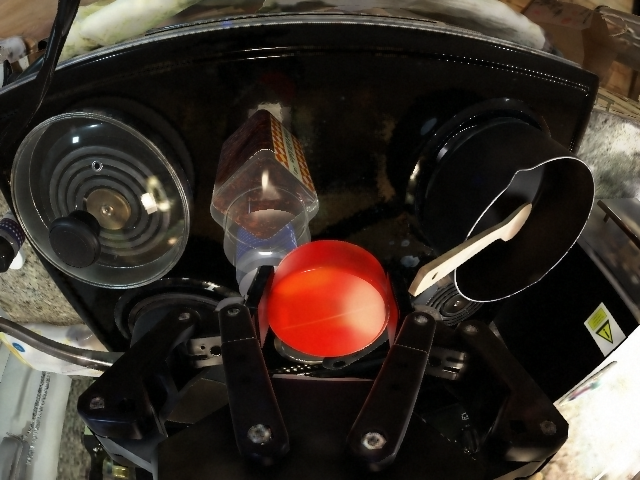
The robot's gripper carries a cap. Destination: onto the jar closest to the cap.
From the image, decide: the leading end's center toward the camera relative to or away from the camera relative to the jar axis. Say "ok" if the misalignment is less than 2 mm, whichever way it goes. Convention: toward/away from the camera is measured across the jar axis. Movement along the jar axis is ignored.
away
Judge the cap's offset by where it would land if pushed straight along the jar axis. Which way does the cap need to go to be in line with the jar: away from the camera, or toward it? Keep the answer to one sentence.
It needs to go toward the camera.
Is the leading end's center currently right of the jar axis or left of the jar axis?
right
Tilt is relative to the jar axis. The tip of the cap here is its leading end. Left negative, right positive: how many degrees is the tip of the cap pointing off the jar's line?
13°
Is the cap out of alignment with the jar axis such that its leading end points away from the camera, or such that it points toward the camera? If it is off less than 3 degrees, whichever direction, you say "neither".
away
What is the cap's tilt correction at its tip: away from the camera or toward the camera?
The tip needs 14° toward the camera.
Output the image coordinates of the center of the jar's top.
x=267, y=245
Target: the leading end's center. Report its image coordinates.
x=329, y=287
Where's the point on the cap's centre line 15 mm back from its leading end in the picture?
x=328, y=307
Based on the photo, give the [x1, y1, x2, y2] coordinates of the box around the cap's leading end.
[274, 239, 386, 327]
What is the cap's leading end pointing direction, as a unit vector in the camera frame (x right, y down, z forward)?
[0.06, -0.47, 0.88]
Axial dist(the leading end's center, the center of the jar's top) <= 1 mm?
no
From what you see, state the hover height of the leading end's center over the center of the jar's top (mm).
37 mm
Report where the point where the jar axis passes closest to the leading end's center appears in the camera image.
x=272, y=295
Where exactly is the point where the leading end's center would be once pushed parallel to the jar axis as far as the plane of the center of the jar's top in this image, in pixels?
x=316, y=240
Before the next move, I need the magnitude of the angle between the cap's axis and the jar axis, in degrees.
19 degrees
